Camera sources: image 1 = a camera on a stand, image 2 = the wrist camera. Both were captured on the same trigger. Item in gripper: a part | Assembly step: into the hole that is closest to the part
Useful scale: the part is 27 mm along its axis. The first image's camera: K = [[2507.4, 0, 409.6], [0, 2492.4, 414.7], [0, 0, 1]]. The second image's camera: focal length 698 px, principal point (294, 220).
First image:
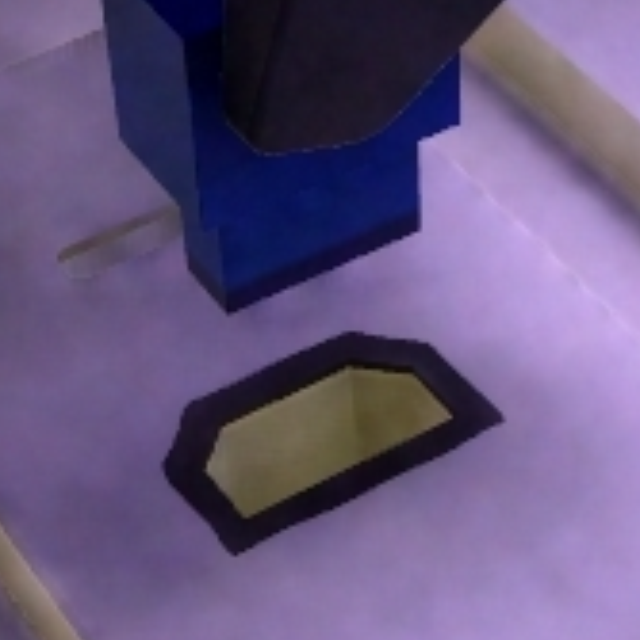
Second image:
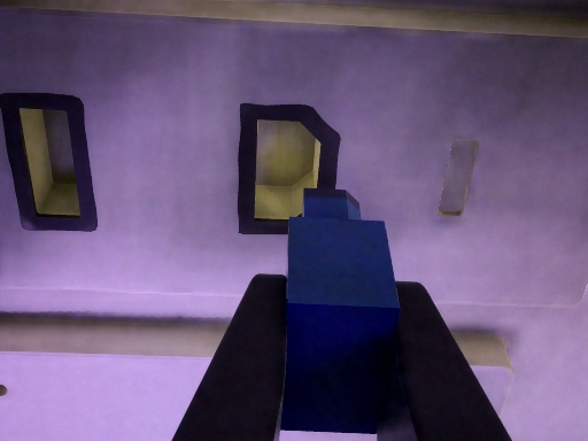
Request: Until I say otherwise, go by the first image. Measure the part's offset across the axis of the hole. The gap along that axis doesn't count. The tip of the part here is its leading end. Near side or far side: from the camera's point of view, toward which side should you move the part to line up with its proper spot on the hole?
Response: Near side
